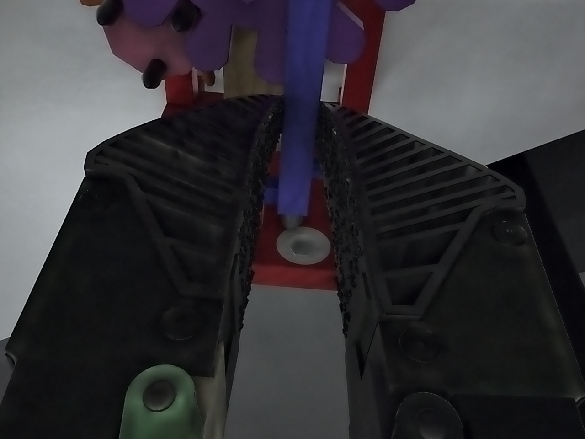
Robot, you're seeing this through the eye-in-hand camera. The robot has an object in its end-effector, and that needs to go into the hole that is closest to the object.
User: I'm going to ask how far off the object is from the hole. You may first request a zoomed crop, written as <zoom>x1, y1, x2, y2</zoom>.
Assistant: <zoom>210, 130, 350, 270</zoom>
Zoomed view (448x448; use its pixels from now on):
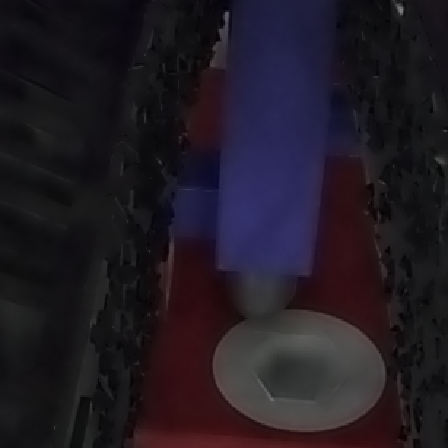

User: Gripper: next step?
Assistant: Swing the object's back end 5° further from the camera, pivoting on its leading end. Move the object 4.0 mm to the right and 4.3 mm nearer to the camera. Then push it straight in.

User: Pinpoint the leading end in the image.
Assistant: [259, 304]

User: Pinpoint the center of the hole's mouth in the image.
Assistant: [298, 370]

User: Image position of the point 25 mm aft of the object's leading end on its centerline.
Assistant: [277, 85]

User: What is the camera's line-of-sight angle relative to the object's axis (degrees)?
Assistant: 42°

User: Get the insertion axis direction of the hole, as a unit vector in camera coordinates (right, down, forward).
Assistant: [-0.06, 0.74, 0.67]

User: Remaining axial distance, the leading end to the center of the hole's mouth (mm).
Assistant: 3.3 mm

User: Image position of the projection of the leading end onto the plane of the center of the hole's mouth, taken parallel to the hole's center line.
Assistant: [257, 332]
